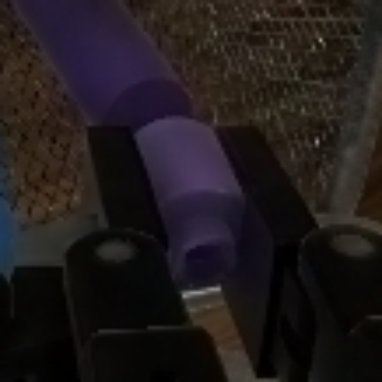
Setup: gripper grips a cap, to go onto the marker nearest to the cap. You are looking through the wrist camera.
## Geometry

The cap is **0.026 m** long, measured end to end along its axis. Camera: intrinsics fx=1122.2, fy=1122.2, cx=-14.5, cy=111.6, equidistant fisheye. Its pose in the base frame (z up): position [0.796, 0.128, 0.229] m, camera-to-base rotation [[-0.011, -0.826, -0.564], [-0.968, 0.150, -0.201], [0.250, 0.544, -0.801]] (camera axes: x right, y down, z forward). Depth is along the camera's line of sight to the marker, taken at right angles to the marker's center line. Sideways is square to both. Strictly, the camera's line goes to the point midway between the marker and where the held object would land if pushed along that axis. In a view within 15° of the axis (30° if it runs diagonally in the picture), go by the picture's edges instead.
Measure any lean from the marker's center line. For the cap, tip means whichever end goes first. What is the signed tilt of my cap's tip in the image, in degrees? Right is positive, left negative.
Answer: 9°

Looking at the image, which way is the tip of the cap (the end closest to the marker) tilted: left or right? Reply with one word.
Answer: right

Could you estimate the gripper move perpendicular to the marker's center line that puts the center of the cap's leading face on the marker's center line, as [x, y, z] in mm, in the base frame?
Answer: [-0.3, -0.5, 0.0]

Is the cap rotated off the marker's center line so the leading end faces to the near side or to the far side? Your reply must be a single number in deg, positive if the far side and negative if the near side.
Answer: 10

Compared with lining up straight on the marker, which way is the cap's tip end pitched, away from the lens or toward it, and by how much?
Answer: Away from the lens, 10°

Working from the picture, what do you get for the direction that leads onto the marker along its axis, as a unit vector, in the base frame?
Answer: [0.00, 0.00, -1.00]

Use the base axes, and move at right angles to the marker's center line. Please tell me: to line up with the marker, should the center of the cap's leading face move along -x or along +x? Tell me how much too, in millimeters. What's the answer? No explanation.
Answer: -x, 0.3 mm

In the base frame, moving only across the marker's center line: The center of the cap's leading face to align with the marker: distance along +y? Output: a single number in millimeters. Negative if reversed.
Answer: -0.5
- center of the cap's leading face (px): (171, 159)
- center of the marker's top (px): (147, 119)
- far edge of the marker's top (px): (167, 149)
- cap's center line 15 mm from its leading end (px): (189, 216)
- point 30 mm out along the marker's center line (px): (224, 236)
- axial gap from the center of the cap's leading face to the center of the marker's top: 11.4 mm
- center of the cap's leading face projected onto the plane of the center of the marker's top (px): (145, 118)
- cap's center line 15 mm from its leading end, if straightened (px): (211, 219)
